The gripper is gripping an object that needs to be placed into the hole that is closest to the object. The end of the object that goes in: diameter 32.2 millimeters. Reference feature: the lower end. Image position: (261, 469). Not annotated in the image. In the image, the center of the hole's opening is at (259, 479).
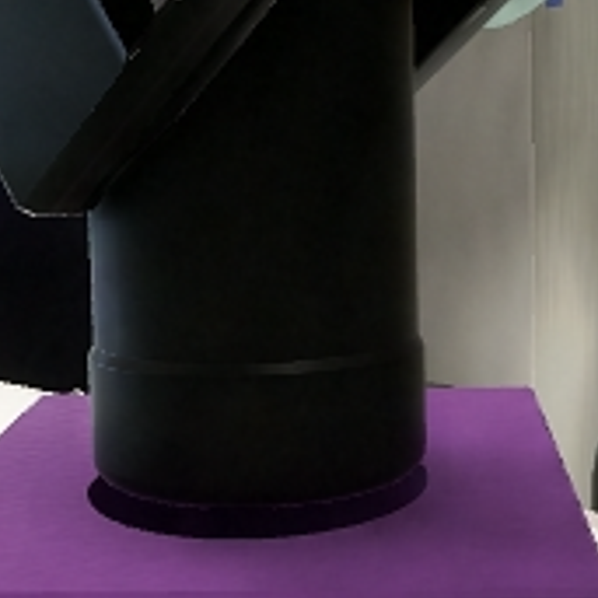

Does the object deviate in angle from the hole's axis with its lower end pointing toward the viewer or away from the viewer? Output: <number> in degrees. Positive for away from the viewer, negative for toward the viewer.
-3
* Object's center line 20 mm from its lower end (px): (254, 262)
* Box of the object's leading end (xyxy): [96, 434, 424, 515]
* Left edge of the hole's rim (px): (87, 488)
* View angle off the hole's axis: 73 degrees
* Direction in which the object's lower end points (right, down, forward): [0.03, 1.00, 0.08]
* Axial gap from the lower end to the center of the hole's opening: 1.0 mm
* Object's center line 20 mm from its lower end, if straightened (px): (252, 264)
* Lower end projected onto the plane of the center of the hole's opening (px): (261, 480)
